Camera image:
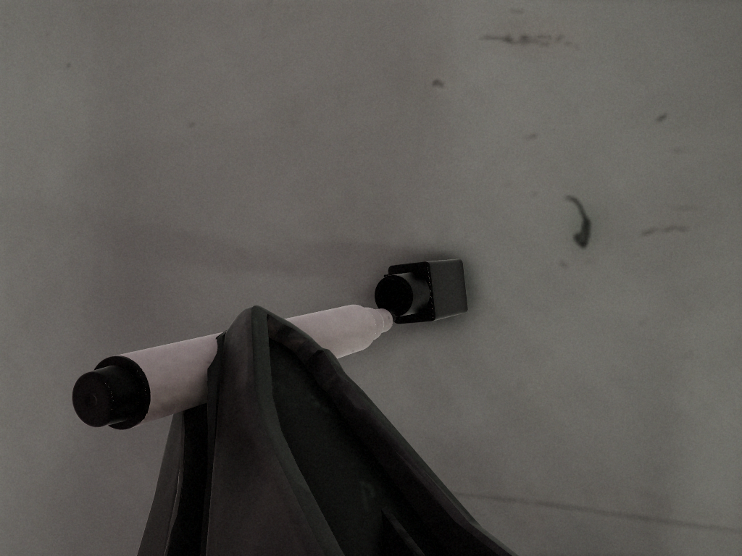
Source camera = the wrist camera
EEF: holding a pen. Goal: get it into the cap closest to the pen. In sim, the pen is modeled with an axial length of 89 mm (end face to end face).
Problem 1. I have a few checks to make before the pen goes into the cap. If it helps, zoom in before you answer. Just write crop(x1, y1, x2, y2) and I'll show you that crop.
crop(330, 260, 450, 380)
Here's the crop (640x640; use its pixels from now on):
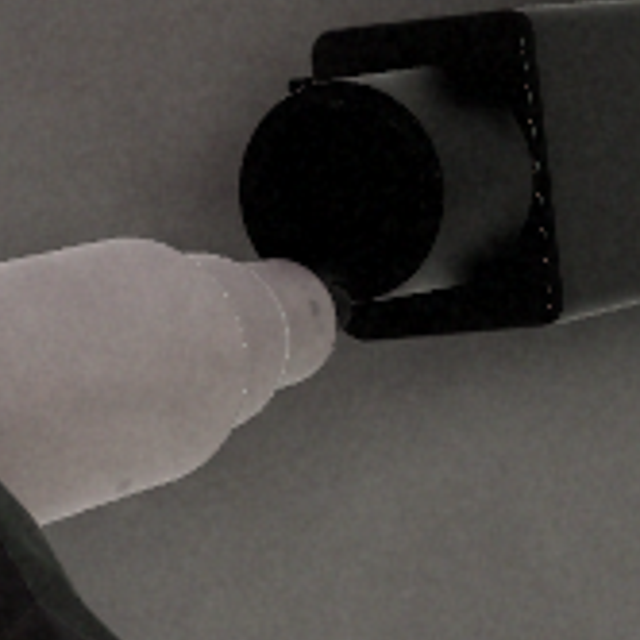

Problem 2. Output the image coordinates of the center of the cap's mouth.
[338, 192]

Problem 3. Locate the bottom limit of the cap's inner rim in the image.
[355, 282]

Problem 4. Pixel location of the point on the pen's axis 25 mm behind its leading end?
[50, 384]

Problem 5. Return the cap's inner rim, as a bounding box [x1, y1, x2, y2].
[255, 103, 421, 282]

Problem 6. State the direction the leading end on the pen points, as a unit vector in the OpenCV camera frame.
[0.42, -0.07, 0.90]

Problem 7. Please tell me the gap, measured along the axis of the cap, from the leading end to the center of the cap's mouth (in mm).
3.0 mm

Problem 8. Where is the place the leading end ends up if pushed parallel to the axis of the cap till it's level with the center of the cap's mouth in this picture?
[363, 299]

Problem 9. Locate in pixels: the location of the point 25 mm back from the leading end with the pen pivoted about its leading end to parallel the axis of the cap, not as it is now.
[47, 369]

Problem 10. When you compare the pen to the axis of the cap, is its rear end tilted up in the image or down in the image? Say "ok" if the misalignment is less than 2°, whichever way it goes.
ok

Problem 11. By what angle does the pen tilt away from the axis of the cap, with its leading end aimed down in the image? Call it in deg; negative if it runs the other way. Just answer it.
-1.2

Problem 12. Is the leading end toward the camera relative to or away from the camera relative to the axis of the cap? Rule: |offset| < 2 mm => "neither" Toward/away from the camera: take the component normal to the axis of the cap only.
neither

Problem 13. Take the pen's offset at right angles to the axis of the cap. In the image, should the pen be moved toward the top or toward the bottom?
Top

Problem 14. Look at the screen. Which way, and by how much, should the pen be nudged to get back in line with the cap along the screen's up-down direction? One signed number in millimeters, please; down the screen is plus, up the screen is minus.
-4.5 mm
